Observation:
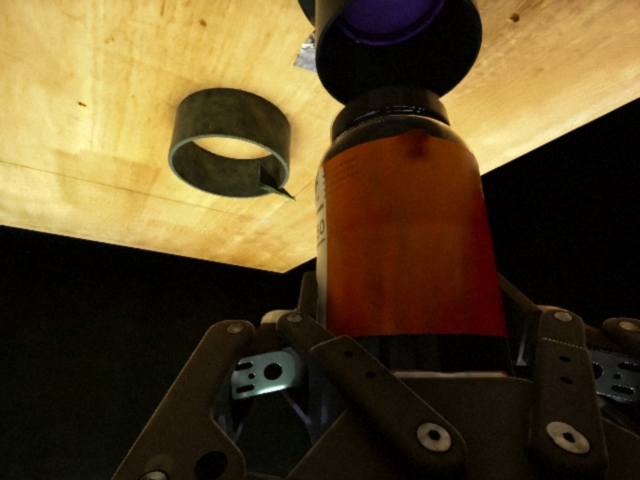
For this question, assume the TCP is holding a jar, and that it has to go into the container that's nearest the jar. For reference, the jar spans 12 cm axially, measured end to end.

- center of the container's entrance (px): [395, 60]
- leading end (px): [388, 128]
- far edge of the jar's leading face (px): [391, 160]
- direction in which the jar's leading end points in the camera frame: [-0.01, -0.94, 0.35]
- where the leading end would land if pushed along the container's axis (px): [383, 72]
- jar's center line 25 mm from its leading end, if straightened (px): [391, 174]
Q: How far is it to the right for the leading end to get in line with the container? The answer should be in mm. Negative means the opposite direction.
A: 6.2
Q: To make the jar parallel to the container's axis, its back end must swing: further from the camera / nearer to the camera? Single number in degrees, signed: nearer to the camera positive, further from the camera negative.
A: 1
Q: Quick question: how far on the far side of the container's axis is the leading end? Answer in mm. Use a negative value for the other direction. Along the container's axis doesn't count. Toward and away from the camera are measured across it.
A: 5.9
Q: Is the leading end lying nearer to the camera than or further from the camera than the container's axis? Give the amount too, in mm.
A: 5.9 mm further
